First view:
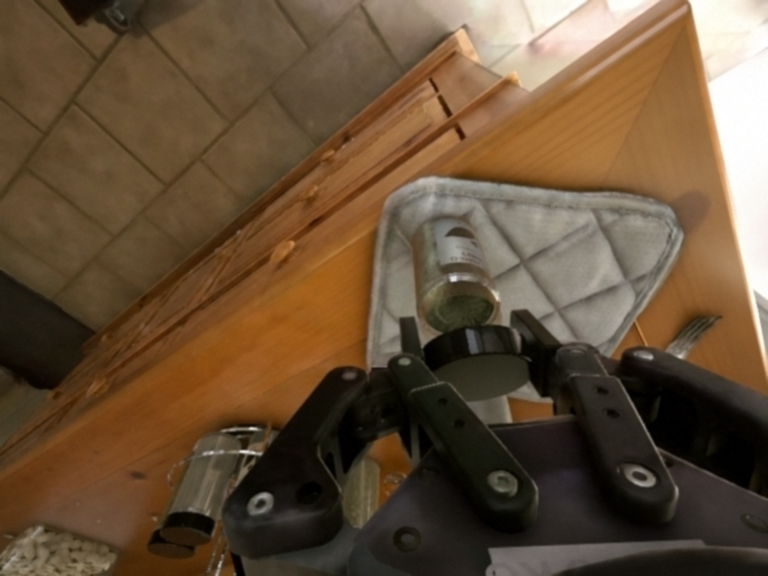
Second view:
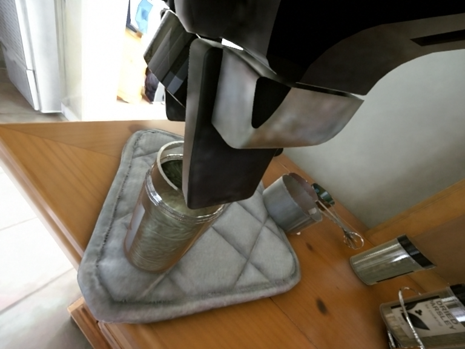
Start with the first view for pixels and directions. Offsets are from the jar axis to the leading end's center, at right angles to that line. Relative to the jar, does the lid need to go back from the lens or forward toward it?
Back from the lens, 10 mm.

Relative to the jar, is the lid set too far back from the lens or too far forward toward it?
Too far forward toward the lens, 10 mm.

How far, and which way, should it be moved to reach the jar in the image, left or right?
2 mm left

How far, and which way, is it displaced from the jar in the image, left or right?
2 mm right

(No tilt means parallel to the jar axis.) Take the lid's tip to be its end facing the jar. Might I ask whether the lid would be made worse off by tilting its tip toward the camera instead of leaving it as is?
Yes

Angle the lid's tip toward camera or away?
away
